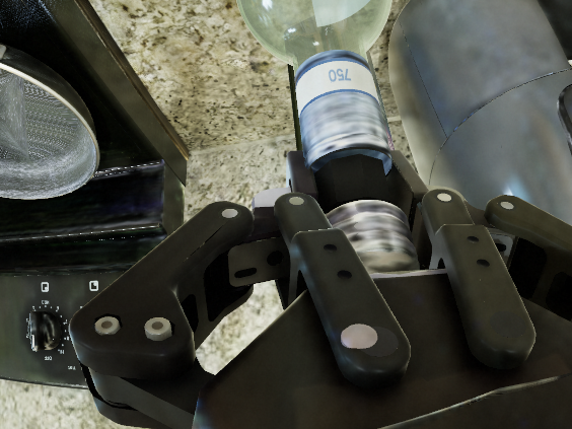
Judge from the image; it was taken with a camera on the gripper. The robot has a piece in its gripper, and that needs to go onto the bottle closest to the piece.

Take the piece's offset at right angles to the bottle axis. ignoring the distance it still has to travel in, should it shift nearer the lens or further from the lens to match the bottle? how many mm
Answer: further from the lens, 2 mm
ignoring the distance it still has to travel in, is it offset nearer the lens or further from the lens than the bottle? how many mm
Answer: nearer the lens, 2 mm
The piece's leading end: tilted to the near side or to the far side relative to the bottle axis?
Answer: far side
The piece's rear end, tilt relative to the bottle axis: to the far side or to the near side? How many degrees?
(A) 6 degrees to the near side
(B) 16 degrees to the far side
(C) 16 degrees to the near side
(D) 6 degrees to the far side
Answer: C
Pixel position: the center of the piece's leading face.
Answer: (360, 231)
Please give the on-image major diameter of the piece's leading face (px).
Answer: 96 px
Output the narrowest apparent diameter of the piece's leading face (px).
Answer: 59 px
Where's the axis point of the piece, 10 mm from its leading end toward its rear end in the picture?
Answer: (365, 257)
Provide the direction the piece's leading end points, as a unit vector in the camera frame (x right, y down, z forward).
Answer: [0.02, -0.64, 0.77]
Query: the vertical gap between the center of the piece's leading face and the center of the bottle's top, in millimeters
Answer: 7 mm
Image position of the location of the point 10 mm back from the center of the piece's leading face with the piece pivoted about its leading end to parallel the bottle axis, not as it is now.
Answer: (365, 261)
